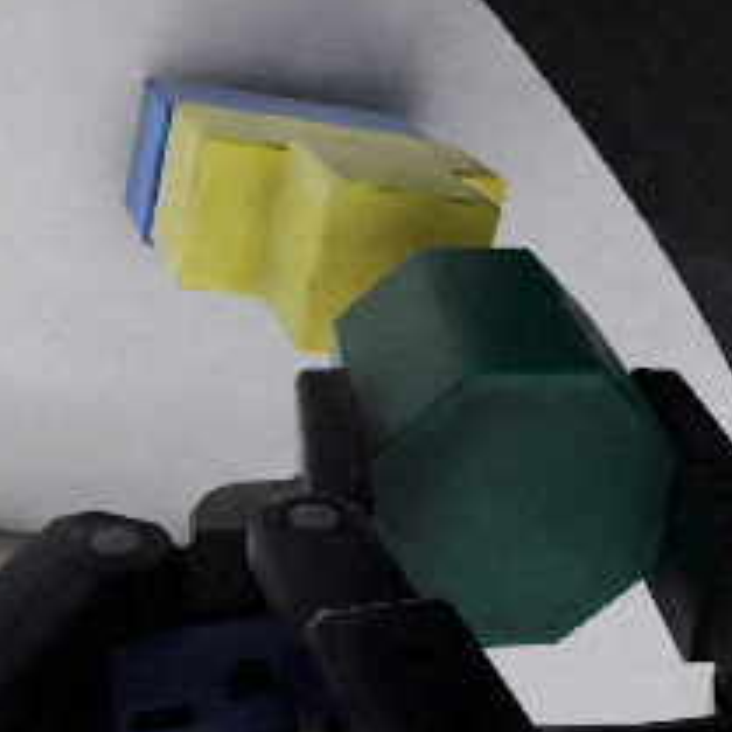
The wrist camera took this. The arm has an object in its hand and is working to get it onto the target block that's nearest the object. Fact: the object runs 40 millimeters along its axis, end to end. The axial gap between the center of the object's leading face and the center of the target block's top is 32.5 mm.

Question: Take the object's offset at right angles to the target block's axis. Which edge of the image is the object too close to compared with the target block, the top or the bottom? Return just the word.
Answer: bottom
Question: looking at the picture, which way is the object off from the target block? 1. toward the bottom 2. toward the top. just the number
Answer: 1
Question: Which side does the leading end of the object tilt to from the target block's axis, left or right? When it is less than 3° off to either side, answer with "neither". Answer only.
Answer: Right
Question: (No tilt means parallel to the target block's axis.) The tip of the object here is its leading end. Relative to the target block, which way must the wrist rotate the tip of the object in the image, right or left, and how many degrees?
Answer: Left, 12.0 degrees
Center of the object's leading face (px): [459, 370]
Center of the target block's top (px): [400, 280]
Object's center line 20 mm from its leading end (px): [485, 436]
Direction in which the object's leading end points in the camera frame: [-0.02, -0.33, 0.94]
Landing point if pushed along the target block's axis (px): [385, 290]
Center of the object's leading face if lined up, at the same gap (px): [476, 358]
